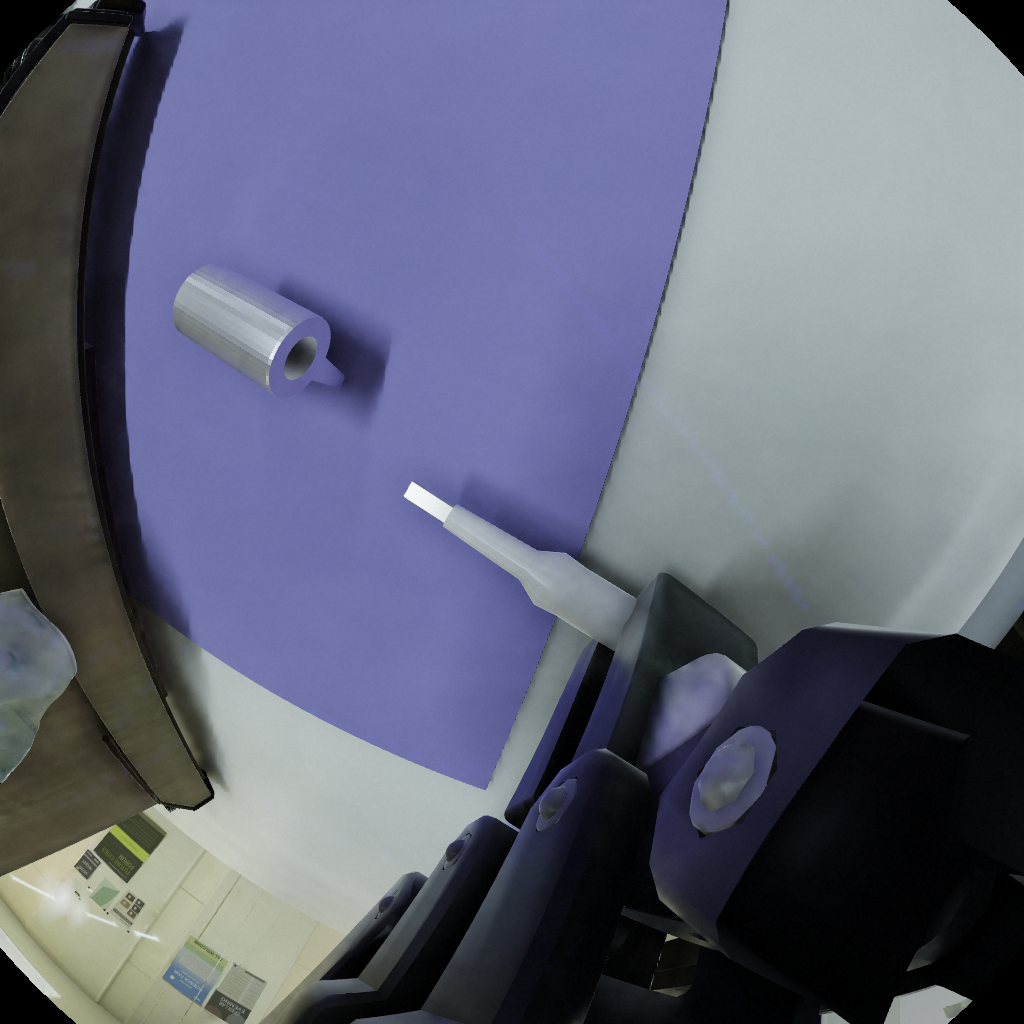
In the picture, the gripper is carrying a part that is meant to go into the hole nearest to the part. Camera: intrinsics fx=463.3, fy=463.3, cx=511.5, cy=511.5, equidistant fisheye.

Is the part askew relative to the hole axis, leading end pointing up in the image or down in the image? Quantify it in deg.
0°
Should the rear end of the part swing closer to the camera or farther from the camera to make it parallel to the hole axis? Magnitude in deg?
Farther, 1°
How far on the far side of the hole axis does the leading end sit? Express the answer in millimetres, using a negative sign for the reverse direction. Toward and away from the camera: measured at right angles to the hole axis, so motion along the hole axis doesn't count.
+5.8
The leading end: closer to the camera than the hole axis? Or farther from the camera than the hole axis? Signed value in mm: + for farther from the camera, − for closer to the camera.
+5.8
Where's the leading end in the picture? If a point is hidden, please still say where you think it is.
x=408, y=488
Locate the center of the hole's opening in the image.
x=300, y=358
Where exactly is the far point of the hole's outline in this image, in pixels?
x=310, y=365
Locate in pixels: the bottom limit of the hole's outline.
x=287, y=378
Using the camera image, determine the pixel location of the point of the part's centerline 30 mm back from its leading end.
x=573, y=593
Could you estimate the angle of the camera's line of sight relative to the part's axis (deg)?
76°
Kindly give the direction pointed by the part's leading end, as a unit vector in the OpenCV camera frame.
[-0.84, -0.53, 0.02]
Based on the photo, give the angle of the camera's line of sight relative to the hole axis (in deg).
57°
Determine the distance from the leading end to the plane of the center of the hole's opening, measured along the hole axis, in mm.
25.2 mm
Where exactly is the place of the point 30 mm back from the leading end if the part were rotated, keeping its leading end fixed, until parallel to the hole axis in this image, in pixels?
x=573, y=591
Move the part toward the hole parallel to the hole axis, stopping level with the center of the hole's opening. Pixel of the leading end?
x=288, y=410
